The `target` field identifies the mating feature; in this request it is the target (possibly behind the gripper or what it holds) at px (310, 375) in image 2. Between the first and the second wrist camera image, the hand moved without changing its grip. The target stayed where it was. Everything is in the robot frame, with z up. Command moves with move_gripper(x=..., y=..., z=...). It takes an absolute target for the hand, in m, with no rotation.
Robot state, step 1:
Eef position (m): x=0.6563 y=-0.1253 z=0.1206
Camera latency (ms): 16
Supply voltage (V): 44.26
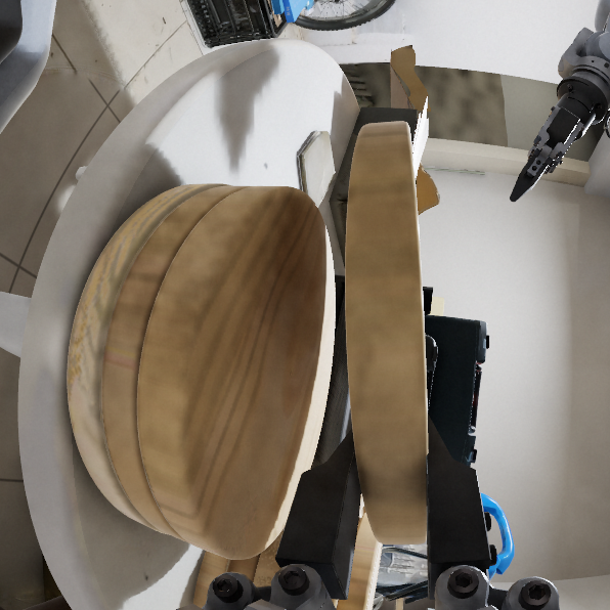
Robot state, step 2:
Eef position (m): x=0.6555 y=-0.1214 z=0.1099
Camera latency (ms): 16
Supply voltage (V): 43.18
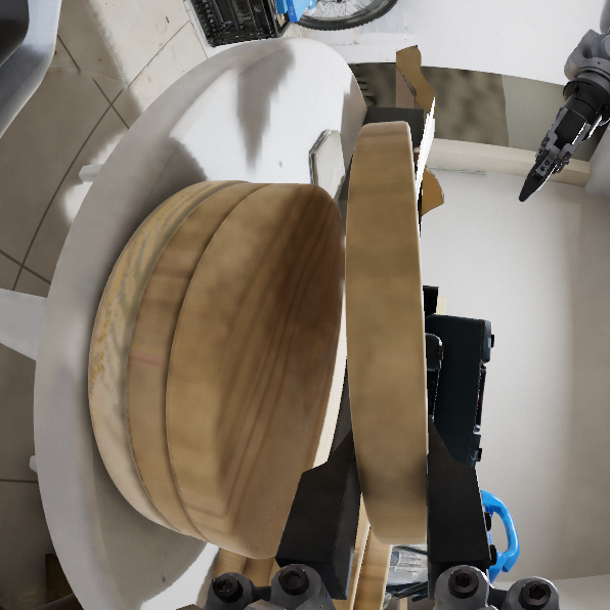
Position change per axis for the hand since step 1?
x=-0.0008 y=0.0039 z=-0.0107
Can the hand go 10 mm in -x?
move_gripper(x=0.6455, y=-0.1214, z=0.1099)
